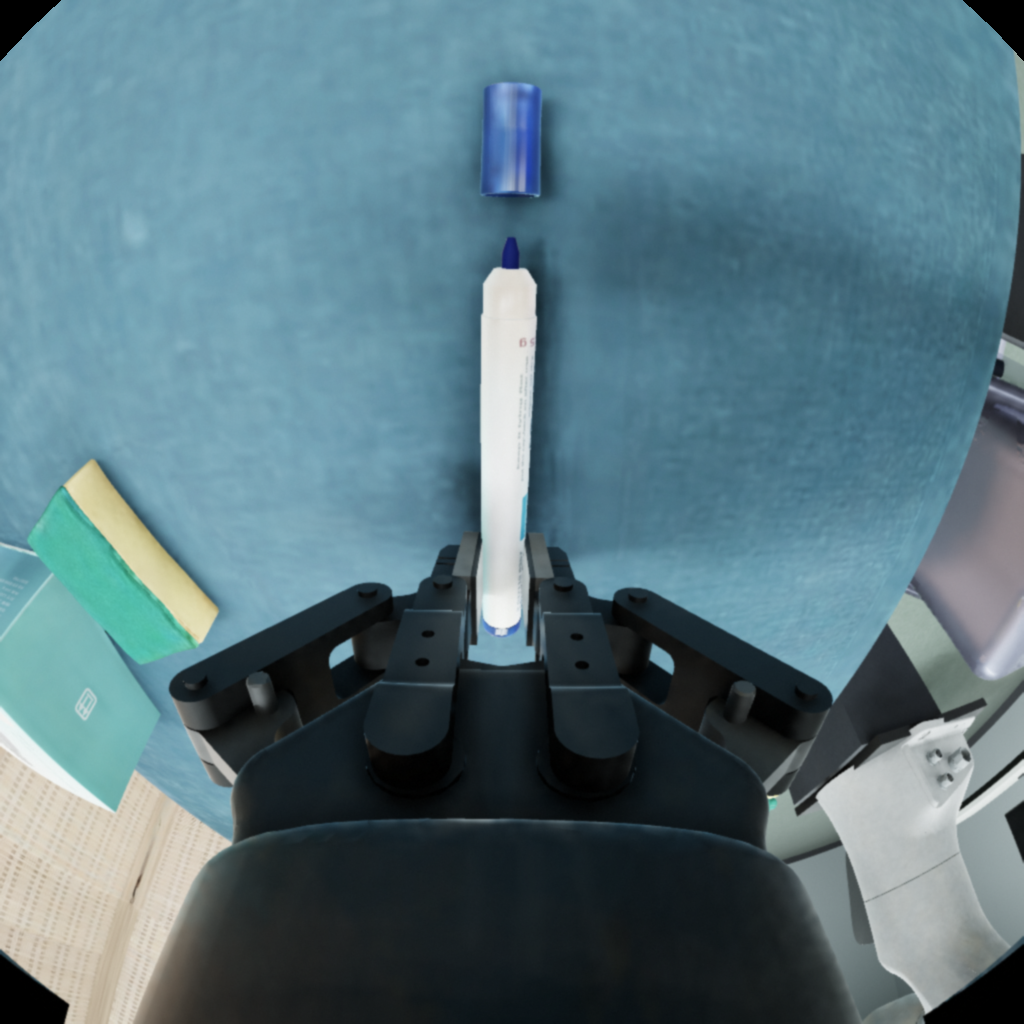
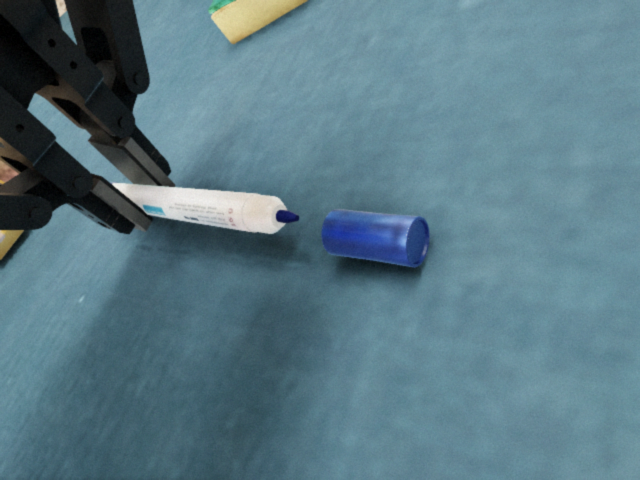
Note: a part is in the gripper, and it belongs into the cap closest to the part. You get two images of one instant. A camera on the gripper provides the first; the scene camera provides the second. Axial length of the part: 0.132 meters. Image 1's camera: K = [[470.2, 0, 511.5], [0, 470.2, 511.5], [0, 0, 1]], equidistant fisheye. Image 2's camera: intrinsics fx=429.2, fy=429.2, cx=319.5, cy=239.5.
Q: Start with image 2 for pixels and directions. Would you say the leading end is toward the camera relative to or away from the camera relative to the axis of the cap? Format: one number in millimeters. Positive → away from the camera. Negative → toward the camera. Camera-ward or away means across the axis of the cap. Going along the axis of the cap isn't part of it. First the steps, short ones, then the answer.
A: Image 2: leading end at (297, 218), cap at (335, 231)
Image 1: leading end at (511, 237), cap at (510, 195)
Let g be the gap along the axis, d the offset away from image 2's camera, and s the offset downward in image 2
s ≈ -3.1 mm
In image 2 it looks 13.1 mm out along the axis: 0.8 g - 0.6 d - 0.01 s = 13.1
In image 1 it looks 10.7 mm out along the axis: 1.0 g + 0.07 d + 0.04 s = 10.7
Solving: g = 11.3 mm, d = -6.7 mm
Answer: -6.7

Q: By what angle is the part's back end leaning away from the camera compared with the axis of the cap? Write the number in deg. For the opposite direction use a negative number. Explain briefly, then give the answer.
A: Leading end at (297, 218)
50 mm back along its center line: (206, 207)
If it were straight, that would be at (206, 208)
The difference has a component of 0.2 px toward the camera
At about 2.07 px/mm, that's 0.2 / 2.07 = 0.1 mm
Its back end leans asin(0.1 / 50) = 0° that way
Answer: 0

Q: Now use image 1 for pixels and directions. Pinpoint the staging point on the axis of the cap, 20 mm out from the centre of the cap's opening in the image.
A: (508, 268)

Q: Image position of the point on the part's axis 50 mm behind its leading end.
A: (506, 421)

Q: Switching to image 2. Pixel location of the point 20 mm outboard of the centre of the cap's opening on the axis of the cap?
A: (291, 226)

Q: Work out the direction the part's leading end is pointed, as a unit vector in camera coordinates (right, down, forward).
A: [0.77, 0.12, -0.63]

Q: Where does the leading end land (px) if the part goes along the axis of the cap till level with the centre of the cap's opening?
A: (323, 220)

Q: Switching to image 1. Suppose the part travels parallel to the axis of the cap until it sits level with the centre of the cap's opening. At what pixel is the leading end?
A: (512, 193)

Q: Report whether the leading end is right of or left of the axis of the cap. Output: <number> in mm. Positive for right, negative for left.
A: 0.5
